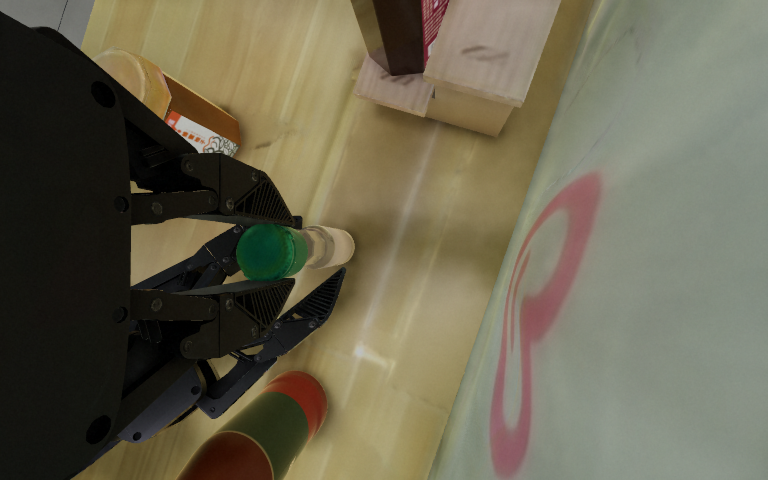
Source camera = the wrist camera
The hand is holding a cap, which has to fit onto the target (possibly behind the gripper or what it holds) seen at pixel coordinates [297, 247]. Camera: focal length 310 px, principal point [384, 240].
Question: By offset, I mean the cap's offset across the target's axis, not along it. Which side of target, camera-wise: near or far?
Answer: Near.
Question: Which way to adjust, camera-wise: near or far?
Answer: Far.
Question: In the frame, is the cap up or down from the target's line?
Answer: It's down from the line in the frame.
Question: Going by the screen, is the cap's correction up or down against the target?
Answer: The correction is up on the screen.
